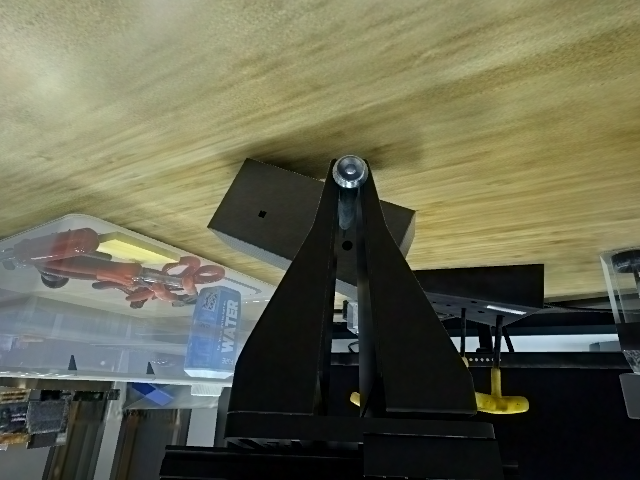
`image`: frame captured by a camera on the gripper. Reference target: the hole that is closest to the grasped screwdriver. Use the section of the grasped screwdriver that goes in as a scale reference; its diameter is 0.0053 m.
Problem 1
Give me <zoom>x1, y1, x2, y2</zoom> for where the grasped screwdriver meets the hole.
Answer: <zoom>290, 180, 390, 280</zoom>
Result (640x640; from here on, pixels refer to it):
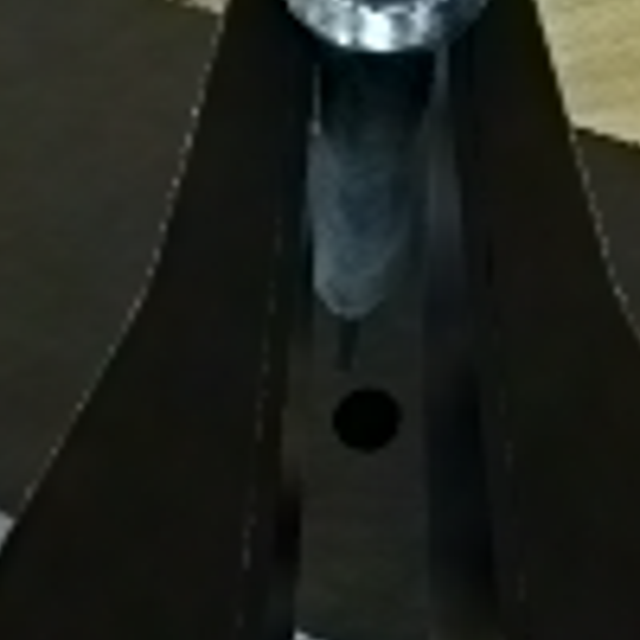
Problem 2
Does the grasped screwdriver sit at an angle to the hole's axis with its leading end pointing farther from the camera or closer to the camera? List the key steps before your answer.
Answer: Leading end at x=342, y=374
50 mm back along its center line: x=362, y=186
If it were straight, that would be at x=226, y=88
The difference has a component of 132.6 px closer to the camera
At about 13.69 px/mm, that's 132.6 / 13.69 = 9.7 mm
Its tail end leans asin(9.7 / 50) = 11° that way, so its leading end points farther from the camera
Answer: farther
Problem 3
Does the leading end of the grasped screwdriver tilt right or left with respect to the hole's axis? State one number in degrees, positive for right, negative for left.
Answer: -7
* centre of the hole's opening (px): x=366, y=419
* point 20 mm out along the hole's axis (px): x=331, y=330
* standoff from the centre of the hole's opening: 11.2 mm
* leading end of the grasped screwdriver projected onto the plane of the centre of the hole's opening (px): x=362, y=421
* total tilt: 13 deg
